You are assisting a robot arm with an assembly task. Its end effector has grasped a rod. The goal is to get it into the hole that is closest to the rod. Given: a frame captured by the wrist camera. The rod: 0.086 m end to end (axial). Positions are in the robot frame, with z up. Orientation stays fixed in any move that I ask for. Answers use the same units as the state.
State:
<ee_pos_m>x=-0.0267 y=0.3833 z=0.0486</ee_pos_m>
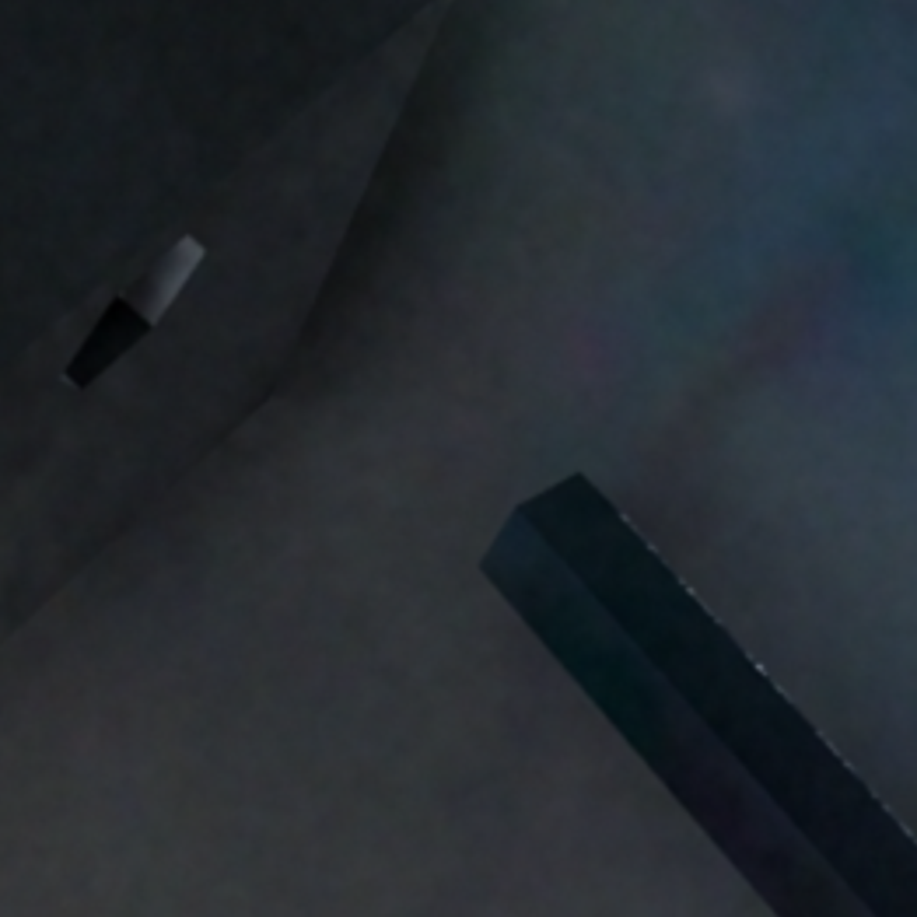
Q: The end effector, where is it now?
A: x=-0.0267 y=0.3833 z=0.0486
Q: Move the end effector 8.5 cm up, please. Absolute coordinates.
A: x=-0.0267 y=0.3833 z=0.1336
